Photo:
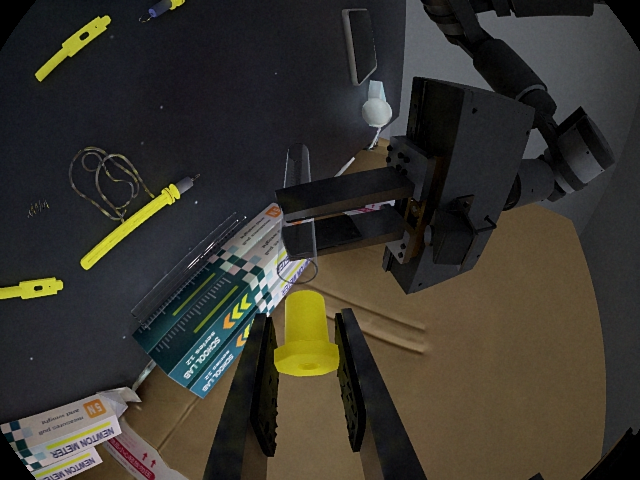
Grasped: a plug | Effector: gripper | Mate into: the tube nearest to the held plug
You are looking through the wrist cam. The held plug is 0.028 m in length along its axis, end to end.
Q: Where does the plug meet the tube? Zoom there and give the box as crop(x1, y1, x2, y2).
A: crop(210, 220, 390, 400)
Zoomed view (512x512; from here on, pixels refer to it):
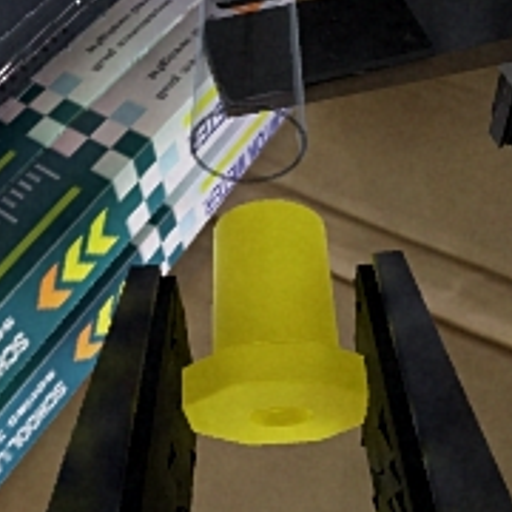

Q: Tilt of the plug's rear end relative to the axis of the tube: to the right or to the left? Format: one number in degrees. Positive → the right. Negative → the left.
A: +1

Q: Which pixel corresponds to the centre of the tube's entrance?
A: (248, 147)

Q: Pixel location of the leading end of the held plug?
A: (269, 230)

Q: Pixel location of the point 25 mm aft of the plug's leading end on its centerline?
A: (278, 392)

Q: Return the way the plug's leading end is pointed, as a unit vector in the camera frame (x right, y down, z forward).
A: [-0.08, -0.68, 0.73]

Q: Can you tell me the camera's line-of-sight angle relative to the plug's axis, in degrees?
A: 56 degrees

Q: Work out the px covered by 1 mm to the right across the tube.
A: 6.3

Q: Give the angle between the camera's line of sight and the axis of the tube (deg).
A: 48 degrees

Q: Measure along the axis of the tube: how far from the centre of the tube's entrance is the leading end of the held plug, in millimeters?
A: 16 mm

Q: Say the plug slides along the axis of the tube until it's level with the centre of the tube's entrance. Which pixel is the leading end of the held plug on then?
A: (266, 146)

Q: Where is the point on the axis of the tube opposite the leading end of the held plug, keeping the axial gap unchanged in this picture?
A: (249, 231)
